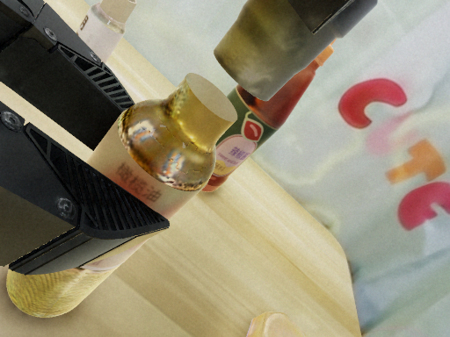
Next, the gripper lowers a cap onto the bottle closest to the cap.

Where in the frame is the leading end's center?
[241, 75]
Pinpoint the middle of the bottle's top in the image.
[213, 97]
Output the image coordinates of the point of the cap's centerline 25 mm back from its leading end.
[292, 17]
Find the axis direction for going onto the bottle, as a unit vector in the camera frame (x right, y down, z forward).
[-0.65, 0.62, 0.44]
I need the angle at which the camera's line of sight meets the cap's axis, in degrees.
78°
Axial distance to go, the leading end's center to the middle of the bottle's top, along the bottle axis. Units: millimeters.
12 mm
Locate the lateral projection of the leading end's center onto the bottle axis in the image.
[235, 71]
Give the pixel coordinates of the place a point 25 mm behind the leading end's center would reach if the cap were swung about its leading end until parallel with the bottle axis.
[293, 18]
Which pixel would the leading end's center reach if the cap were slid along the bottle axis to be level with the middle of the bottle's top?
[219, 100]
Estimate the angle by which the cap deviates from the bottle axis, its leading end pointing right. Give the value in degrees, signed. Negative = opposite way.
1
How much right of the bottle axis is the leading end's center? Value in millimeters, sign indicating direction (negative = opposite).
2
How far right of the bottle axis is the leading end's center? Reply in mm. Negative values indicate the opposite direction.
2
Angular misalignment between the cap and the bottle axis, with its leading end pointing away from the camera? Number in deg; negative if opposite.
-1
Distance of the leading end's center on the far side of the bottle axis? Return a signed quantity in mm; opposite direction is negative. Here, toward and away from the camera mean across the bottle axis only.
2
